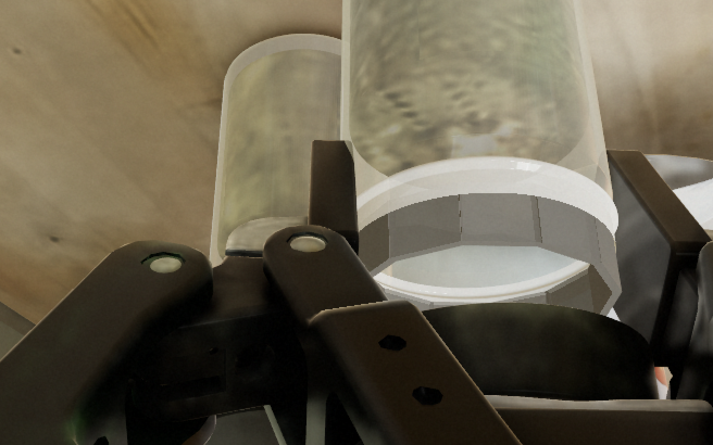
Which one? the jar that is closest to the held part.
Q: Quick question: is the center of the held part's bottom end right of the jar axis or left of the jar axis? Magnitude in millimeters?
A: Right, 0.3 mm
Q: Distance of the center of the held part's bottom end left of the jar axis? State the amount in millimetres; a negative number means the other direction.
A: -0.3
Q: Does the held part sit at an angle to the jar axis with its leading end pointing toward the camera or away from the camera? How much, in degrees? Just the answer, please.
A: 0°
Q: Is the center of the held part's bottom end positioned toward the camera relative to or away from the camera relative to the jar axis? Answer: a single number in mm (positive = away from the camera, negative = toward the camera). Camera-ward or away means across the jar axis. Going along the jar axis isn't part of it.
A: 1.8
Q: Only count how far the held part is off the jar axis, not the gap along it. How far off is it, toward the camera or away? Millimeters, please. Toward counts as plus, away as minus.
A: -1.8 mm
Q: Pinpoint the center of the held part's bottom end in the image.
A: (487, 368)
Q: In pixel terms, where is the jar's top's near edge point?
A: (473, 241)
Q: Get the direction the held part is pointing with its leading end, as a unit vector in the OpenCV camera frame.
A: [0.02, -0.86, 0.51]
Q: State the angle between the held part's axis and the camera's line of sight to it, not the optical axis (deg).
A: 69°
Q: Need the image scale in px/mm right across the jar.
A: 6.2
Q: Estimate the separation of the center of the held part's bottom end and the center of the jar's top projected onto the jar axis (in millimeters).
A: 10.0 mm
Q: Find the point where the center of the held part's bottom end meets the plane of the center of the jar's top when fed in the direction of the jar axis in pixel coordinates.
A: (481, 310)
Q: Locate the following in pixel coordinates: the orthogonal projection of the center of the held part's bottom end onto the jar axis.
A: (484, 363)
